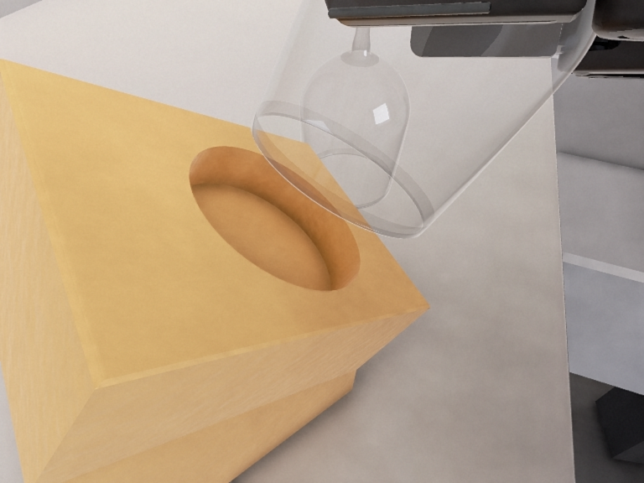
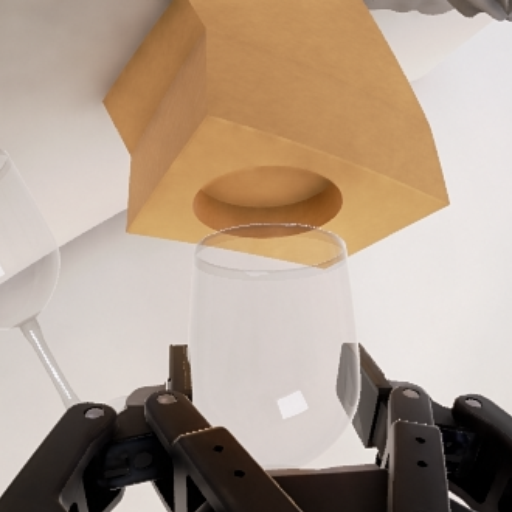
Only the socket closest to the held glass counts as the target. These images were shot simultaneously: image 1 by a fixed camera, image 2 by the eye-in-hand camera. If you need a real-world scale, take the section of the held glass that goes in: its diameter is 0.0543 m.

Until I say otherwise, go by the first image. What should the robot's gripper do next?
Swing the held glass's tail end 5.5° right, pivoting on its leading end. Move the held glass 6 mm left. Then slide it straight in.
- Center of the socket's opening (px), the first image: (282, 212)
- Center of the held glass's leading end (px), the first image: (341, 172)
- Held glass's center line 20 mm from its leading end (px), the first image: (385, 105)
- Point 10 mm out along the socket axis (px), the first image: (302, 186)
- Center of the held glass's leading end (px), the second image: (269, 250)
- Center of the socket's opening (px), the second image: (267, 206)
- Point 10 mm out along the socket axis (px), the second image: (269, 230)
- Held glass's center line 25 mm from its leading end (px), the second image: (272, 321)
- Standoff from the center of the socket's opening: 20 mm
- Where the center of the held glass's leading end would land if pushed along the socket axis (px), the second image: (266, 199)
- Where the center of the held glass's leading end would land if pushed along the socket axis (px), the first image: (299, 224)
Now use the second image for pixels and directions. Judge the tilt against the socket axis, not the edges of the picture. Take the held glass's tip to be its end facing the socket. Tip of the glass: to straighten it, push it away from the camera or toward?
Away
